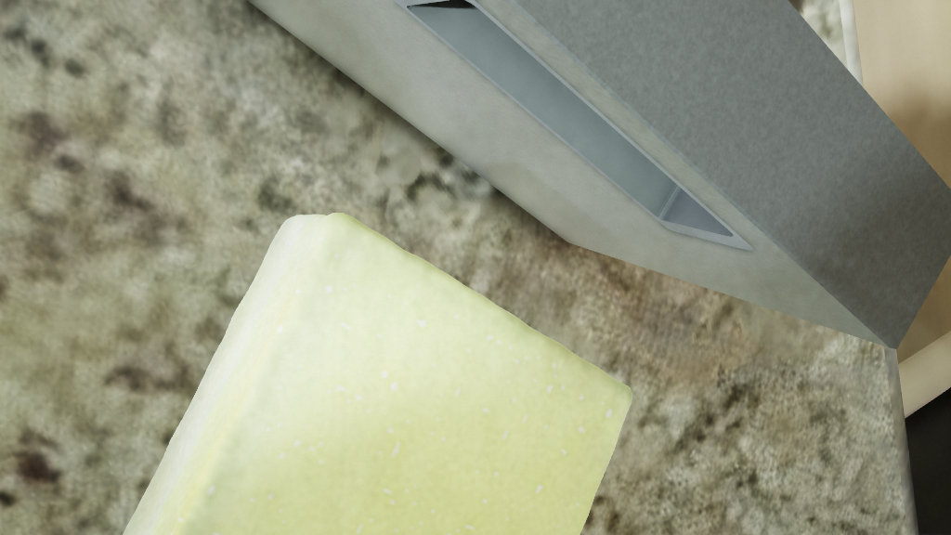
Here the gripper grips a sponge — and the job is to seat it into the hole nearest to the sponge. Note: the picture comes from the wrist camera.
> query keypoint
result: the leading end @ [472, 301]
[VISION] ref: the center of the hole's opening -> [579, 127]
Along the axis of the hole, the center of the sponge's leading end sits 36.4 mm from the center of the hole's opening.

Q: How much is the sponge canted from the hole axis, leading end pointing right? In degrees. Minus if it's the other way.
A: -8

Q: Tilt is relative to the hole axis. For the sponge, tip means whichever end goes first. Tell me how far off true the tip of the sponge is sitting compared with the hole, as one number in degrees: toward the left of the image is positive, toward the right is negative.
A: 8°

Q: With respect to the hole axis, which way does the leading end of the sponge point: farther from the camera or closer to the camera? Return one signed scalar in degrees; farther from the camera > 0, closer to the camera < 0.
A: 8

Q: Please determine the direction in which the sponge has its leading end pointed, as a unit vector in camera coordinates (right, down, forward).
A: [0.40, -0.89, 0.22]

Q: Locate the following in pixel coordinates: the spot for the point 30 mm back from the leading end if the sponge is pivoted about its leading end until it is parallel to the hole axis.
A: [381, 449]

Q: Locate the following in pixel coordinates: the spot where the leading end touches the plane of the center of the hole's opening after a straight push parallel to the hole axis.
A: [579, 128]

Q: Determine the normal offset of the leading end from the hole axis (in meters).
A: 0.0002 m
